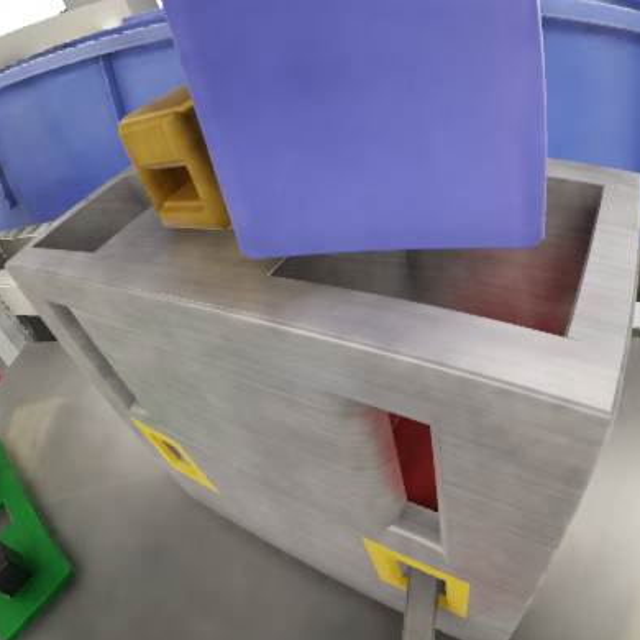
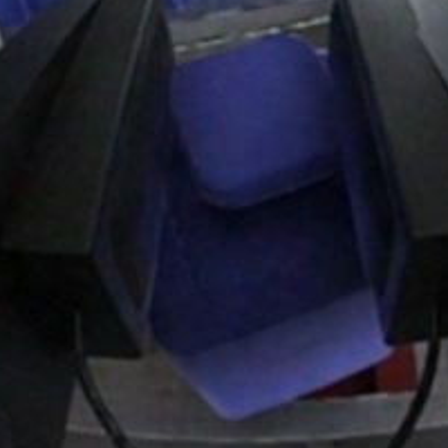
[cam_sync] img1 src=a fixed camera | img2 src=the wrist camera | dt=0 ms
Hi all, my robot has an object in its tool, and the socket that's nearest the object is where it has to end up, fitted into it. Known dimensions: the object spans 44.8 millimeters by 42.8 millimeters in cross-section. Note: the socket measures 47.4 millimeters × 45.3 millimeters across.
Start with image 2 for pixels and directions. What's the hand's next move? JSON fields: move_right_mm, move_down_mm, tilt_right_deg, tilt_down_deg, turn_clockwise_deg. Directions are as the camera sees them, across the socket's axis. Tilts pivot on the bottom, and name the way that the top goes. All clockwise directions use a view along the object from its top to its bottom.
{"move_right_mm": 9.6, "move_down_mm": -1.3, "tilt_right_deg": 0, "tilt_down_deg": 5, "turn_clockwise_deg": 21}
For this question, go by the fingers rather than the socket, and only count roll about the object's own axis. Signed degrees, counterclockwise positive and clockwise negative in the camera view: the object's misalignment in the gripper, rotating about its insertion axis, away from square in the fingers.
20°
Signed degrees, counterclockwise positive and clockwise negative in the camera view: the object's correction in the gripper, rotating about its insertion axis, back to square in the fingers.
-20°
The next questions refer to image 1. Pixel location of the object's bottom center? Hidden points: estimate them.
[396, 194]
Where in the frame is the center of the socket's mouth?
[452, 218]
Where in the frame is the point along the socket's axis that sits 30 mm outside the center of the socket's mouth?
[426, 45]
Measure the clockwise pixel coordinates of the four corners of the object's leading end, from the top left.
[303, 167], [510, 154], [548, 250], [234, 262]
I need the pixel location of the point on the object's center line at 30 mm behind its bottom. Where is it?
[368, 23]
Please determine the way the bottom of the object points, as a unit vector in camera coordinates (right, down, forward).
[0.21, 0.70, 0.68]
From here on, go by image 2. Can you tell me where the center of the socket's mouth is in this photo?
[315, 314]
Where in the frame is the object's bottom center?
[277, 316]
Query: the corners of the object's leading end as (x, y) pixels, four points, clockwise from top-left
[164, 273], [322, 216], [398, 352], [222, 425]
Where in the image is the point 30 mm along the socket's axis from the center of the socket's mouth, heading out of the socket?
[319, 284]
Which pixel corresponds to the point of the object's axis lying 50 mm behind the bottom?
[268, 231]
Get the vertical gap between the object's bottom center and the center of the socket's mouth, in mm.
4 mm
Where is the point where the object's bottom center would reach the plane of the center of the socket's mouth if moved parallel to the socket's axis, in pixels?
[277, 319]
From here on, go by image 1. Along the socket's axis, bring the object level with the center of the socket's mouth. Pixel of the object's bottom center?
[400, 215]
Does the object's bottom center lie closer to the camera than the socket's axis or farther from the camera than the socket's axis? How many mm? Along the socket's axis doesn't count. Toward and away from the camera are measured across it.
farther, 4 mm
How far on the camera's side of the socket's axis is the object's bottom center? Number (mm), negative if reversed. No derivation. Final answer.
-4
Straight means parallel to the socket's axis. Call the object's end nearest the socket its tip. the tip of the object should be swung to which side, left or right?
right
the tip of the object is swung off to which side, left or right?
left
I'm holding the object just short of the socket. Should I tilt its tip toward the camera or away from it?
Away from the camera.
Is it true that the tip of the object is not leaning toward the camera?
No
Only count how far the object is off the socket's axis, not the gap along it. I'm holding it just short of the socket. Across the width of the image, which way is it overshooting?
To the left.
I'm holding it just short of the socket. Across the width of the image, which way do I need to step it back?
To the right.
